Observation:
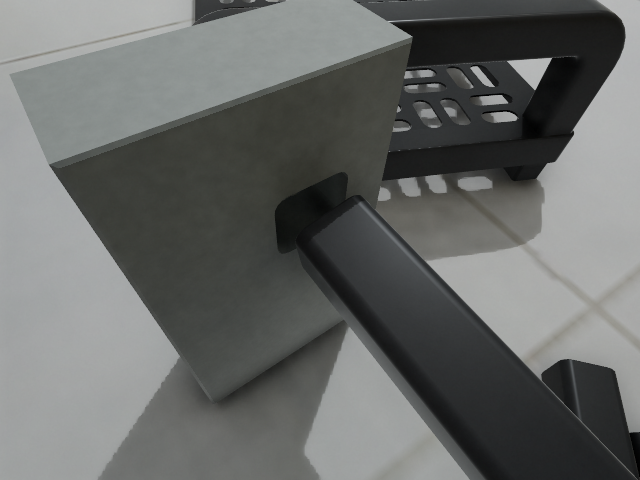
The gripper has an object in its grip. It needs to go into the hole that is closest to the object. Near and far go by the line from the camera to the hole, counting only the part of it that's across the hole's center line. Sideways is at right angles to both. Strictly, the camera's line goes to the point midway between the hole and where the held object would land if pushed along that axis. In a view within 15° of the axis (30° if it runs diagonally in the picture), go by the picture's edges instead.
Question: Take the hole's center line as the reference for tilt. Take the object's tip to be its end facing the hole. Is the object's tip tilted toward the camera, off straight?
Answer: Yes.
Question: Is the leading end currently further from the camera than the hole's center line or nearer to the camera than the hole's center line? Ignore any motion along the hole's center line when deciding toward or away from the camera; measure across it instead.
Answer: Further
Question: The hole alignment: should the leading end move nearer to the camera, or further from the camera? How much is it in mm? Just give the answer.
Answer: Nearer, 1.9 mm
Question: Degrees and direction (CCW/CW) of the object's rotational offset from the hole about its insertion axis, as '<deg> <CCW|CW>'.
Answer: 11 CCW
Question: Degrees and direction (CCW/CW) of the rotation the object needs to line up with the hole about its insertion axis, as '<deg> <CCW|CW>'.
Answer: 11 CW
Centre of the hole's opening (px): (312, 214)
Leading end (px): (329, 232)
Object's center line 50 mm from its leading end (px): (459, 380)
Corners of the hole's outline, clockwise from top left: (273, 203), (349, 167), (342, 223), (278, 258)
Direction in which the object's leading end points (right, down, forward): [-0.59, -0.70, 0.41]
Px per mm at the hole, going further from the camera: 1.8
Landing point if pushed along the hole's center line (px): (315, 216)
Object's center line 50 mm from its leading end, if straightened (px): (461, 378)
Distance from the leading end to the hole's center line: 2.0 mm
